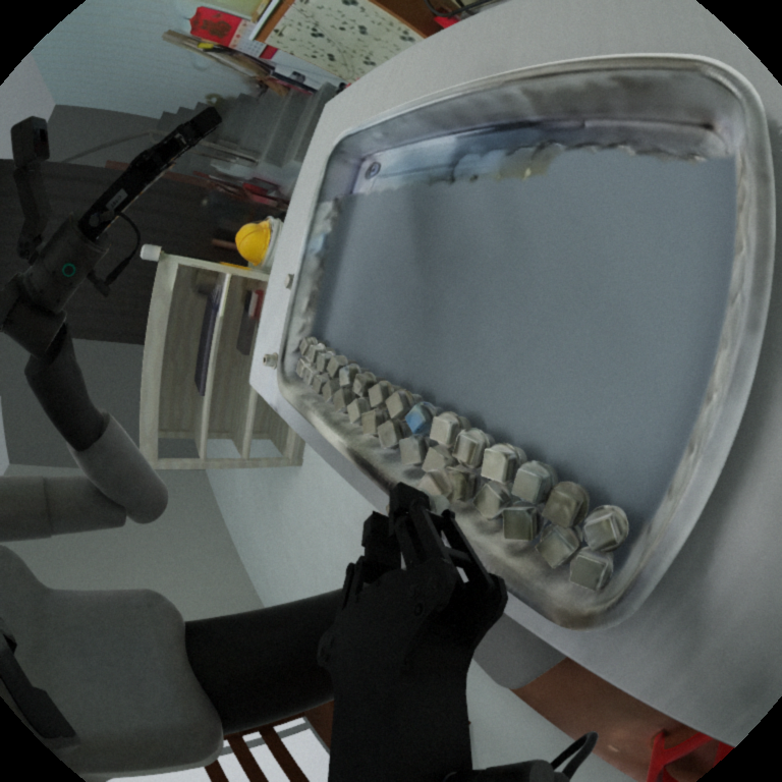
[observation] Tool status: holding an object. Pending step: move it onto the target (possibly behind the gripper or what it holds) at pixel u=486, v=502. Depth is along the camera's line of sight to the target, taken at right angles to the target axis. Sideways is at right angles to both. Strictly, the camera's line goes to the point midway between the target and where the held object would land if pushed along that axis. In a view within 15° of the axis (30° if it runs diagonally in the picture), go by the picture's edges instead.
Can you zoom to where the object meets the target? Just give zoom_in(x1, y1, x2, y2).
zoom_in(390, 460, 500, 570)
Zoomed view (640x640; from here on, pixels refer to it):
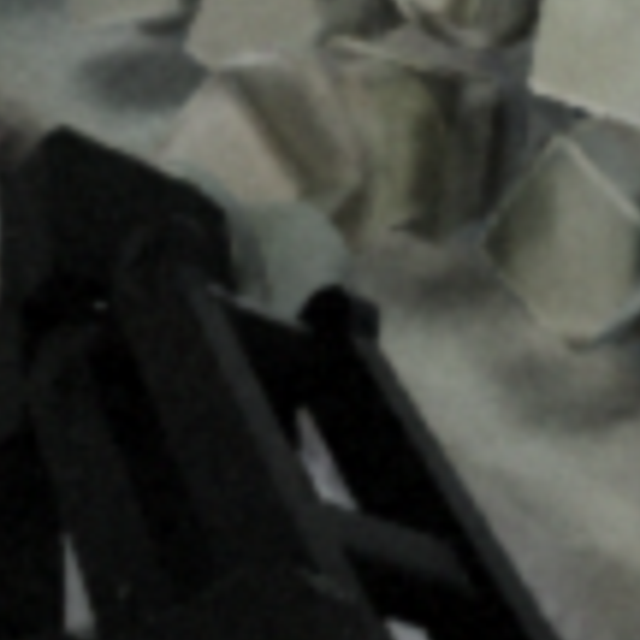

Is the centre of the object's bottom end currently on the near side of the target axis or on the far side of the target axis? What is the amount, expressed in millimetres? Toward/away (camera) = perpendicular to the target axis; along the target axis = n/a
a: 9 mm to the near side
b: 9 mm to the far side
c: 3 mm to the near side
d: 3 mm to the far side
d

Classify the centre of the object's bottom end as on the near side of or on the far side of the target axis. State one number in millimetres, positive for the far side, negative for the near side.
3

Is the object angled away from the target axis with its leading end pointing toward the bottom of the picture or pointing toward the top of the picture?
down

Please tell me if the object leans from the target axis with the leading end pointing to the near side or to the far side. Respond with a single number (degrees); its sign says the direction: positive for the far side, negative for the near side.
-2

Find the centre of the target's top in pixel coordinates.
(563, 247)

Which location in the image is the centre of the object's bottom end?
(292, 300)

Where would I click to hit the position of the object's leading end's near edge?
(364, 277)

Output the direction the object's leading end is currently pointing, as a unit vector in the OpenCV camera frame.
[0.81, 0.19, 0.56]

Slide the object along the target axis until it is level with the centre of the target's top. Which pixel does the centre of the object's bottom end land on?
(530, 228)
